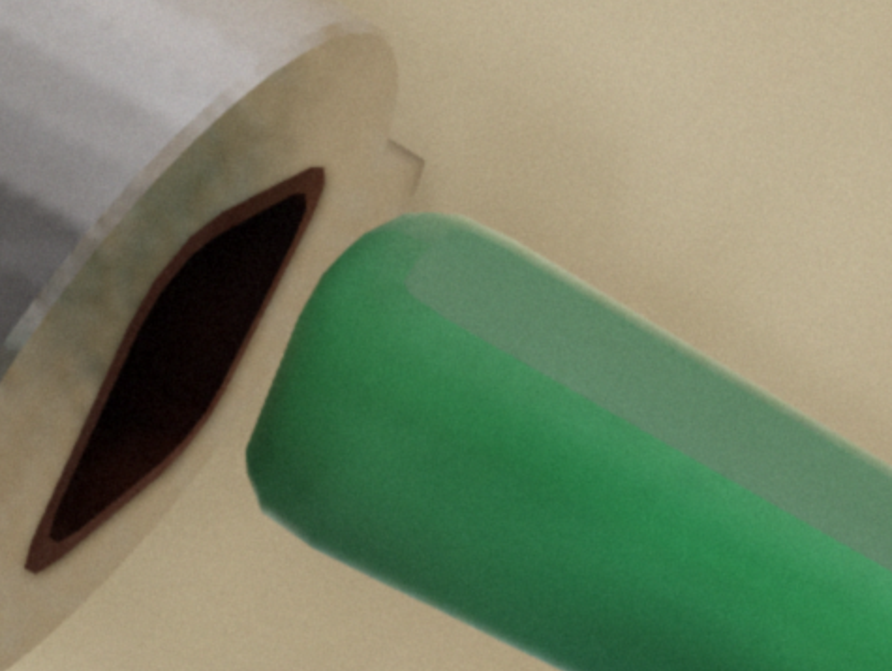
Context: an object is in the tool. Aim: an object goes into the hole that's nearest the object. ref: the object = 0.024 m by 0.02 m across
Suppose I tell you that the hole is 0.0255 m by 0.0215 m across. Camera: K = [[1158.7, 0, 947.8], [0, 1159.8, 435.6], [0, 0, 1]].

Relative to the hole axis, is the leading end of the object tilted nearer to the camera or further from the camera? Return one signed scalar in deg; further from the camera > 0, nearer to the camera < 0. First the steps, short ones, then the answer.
If it were straight, the object would be seen about 80° from end-on
It's seen about 79° from end-on
Its rear end leans 80 - 79 = 1° nearer to the camera, so its leading end points further from the camera
Answer: +1

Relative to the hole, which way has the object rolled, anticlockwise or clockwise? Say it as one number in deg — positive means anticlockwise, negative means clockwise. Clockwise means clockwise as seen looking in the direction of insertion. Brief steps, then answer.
Across its leading end, its midline runs from (268, 423) to (347, 229)
Matched to the hole, that would run from (251, 439) to (363, 216)
So it's rolled about 14° anticlockwise
Answer: +14

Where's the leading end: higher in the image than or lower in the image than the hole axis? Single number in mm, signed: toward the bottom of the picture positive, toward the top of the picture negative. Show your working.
Leading end at (305, 332), hole at (186, 360)
Gap along the axis ≈ 5.3 mm
Pushed straight in, it lands at (232, 293)
Its miss has a component of 81.7 px toward the top of the picture
Scale that way ≈ 14.5 px/mm
Offset = 81.7 / 14.5 = 5.6 mm
Answer: -5.6
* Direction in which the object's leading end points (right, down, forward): [-0.82, -0.50, -0.28]
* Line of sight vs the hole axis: 77 degrees
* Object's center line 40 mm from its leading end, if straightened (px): (776, 586)
